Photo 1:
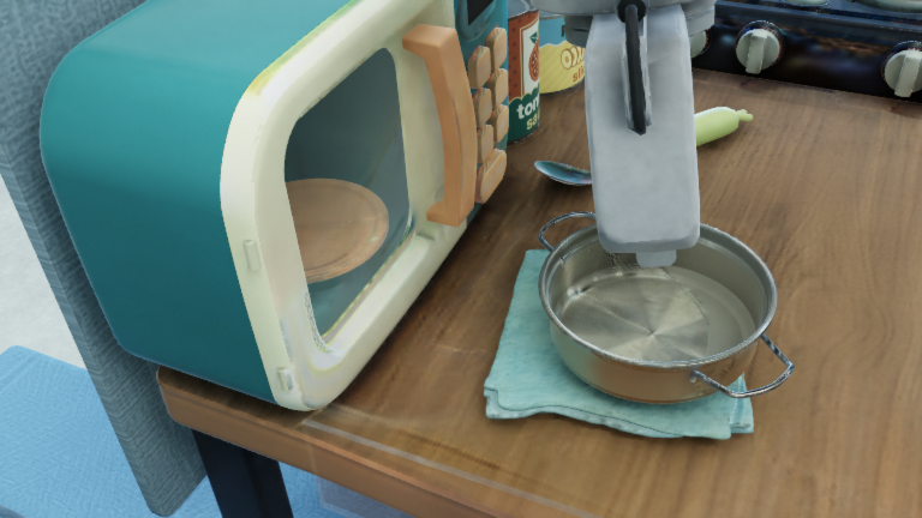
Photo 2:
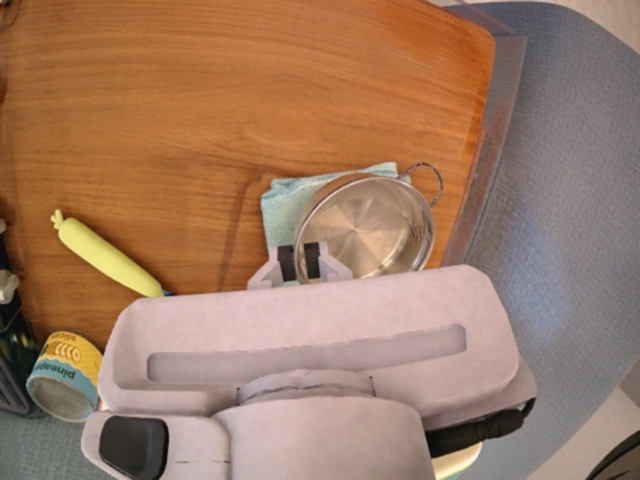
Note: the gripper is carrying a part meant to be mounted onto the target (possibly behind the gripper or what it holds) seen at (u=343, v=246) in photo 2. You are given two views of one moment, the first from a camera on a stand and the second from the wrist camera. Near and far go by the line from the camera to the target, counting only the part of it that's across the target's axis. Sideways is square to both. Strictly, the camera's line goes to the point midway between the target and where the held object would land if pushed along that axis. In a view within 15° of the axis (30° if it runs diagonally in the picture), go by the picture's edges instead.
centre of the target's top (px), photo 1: (618, 329)
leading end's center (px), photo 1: (651, 334)
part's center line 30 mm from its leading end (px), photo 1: (655, 283)
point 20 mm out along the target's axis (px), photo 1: (620, 297)
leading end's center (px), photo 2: (353, 230)
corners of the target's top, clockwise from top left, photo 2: (261, 187), (412, 171), (401, 289), (278, 315)
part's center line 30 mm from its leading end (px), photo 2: (369, 250)
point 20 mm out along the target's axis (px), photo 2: (352, 259)
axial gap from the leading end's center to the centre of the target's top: 5 mm
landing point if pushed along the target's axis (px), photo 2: (351, 227)
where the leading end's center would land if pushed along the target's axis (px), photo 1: (650, 343)
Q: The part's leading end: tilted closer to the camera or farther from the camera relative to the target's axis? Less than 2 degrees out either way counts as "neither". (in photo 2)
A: neither
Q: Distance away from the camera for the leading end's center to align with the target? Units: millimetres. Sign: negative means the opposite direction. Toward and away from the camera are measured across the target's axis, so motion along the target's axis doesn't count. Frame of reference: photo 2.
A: 9
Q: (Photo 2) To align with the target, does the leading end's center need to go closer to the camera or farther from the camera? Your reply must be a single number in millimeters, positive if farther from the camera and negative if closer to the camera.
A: 9
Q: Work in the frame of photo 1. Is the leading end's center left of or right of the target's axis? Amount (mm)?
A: right, 15 mm
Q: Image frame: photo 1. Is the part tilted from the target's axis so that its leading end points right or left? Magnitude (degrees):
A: right, 1 degree
